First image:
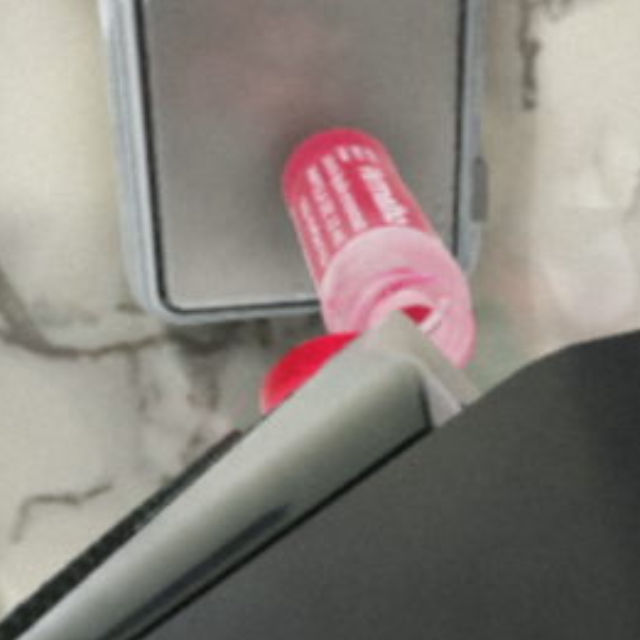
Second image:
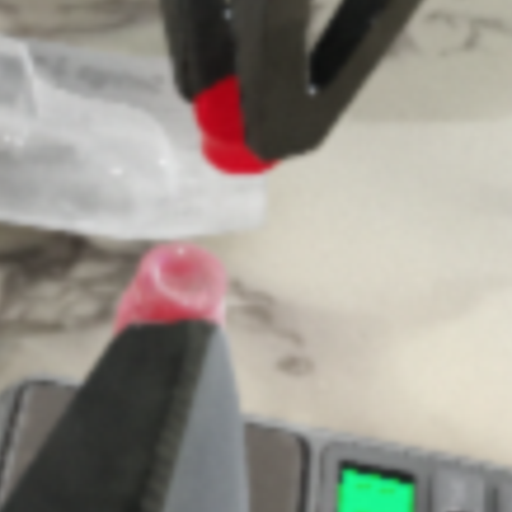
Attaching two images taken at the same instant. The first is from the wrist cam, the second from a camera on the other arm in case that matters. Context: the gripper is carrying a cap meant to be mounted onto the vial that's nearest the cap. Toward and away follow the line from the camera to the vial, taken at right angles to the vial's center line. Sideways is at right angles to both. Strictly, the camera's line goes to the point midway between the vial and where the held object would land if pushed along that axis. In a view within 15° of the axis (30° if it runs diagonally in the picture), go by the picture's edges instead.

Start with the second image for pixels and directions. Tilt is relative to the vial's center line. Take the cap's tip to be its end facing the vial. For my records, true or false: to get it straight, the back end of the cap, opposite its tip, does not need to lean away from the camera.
False
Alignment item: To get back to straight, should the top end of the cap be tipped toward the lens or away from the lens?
The top end should be tipped 4° away from the lens.
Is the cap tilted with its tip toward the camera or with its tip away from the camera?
It's tilted 4° with its tip away from the camera.
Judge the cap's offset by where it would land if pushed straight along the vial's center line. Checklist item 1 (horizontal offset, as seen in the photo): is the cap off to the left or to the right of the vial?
Right
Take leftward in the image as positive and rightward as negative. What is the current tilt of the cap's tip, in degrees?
-13°
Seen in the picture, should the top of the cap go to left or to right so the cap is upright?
right
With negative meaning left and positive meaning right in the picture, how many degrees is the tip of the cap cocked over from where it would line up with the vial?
13°
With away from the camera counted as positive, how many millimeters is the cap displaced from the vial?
13 mm
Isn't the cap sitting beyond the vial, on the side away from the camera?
Yes
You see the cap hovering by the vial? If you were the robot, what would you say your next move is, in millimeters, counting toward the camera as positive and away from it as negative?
+13 mm
